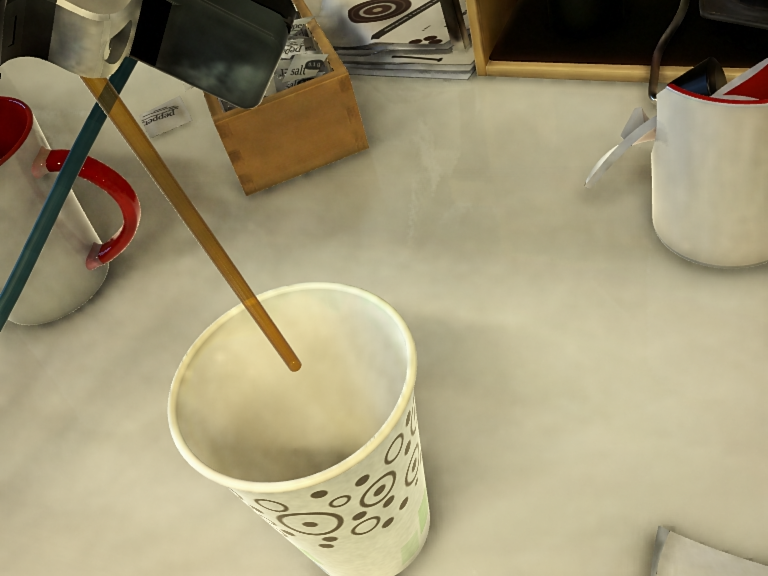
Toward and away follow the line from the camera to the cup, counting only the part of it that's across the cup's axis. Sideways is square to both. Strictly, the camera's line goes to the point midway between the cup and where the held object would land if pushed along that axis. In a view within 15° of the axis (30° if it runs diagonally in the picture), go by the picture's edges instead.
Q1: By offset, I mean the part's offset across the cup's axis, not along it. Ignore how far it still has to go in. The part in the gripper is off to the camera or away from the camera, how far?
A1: To the camera, 3 mm.
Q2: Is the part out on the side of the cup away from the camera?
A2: No
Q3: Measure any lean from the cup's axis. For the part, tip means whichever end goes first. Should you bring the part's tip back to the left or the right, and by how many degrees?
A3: The left, 5°
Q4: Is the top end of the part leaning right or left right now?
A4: Left
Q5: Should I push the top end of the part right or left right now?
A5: Right
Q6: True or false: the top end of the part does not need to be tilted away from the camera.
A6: False
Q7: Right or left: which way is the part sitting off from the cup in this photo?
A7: right
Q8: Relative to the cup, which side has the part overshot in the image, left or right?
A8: Right
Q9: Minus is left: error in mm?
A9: 3 mm
